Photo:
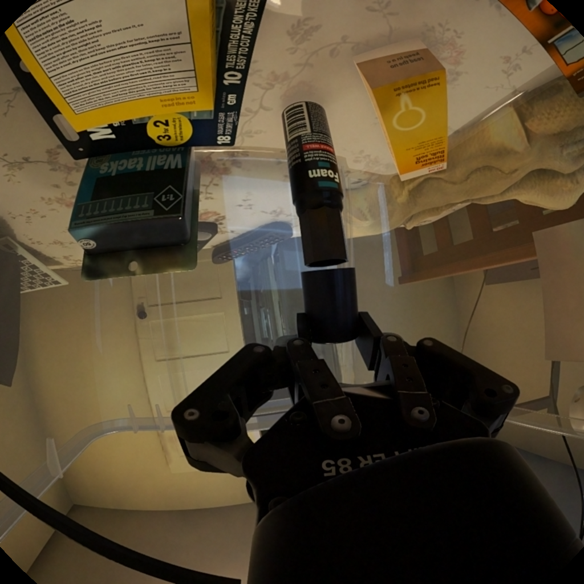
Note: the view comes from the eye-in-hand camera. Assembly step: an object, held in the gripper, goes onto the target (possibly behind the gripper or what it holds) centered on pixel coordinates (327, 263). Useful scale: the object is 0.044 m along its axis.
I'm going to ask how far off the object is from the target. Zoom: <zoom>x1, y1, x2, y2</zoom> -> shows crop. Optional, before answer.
<zoom>240, 230, 390, 380</zoom>
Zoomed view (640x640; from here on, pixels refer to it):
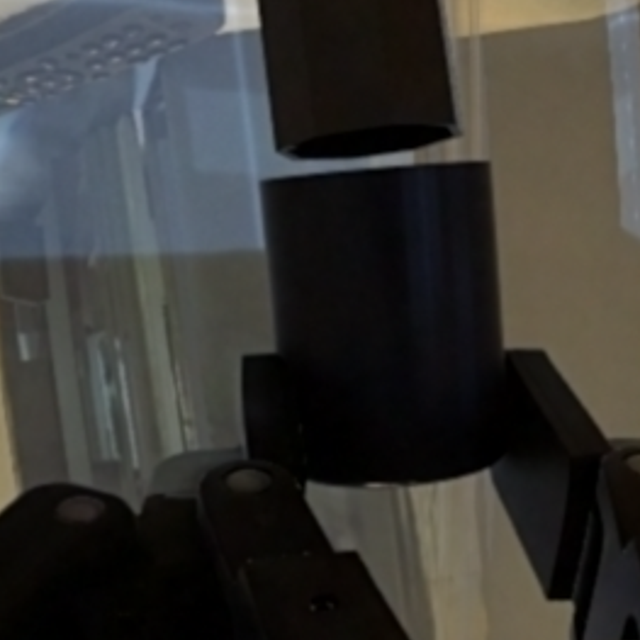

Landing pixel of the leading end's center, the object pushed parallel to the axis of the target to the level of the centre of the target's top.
[371, 142]

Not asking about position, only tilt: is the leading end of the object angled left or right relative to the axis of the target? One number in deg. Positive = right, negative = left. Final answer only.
2

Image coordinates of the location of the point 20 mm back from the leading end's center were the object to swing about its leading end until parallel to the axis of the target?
[391, 305]

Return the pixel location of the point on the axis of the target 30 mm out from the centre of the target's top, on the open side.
[396, 344]

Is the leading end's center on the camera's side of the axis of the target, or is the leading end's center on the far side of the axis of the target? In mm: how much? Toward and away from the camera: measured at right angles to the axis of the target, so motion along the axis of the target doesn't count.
Hard to tell from this view: probably between 7.0 mm to the camera's side and 3.0 mm to the far side. A closer look or another angle would help.

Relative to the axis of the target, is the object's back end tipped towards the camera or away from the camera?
away

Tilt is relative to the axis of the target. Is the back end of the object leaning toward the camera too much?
No

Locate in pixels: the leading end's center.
[374, 170]

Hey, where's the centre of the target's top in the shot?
[371, 143]

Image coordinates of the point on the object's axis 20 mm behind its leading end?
[385, 305]

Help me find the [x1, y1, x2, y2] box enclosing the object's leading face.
[258, 160, 491, 180]

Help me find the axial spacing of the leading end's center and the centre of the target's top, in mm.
4.2

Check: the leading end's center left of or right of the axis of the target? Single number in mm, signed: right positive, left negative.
0.0

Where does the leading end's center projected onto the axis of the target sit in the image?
[375, 171]

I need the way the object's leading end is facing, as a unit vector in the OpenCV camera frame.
[-0.09, -1.00, -0.05]
